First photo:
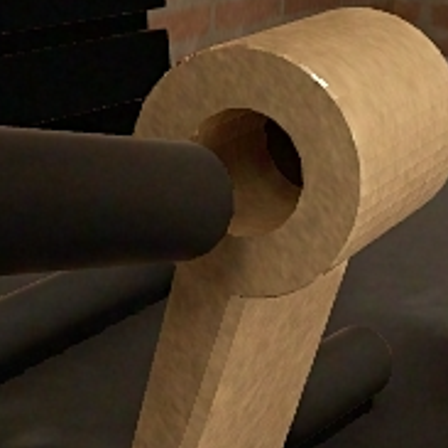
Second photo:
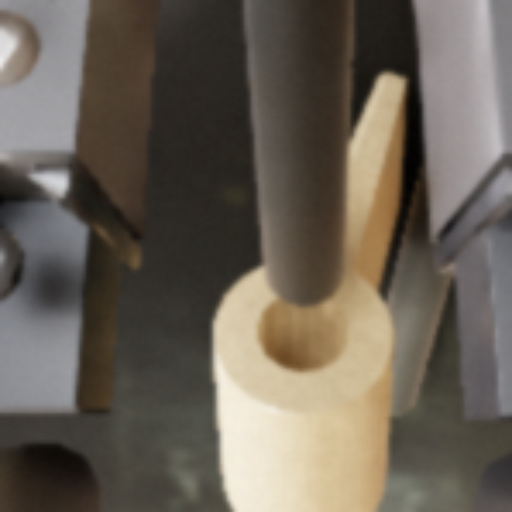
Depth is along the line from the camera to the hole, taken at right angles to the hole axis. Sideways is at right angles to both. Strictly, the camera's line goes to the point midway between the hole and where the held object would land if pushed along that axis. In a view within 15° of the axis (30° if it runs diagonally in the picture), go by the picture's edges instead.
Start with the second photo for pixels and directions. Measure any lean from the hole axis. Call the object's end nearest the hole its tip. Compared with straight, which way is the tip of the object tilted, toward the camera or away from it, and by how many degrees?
Away from the camera, 12°
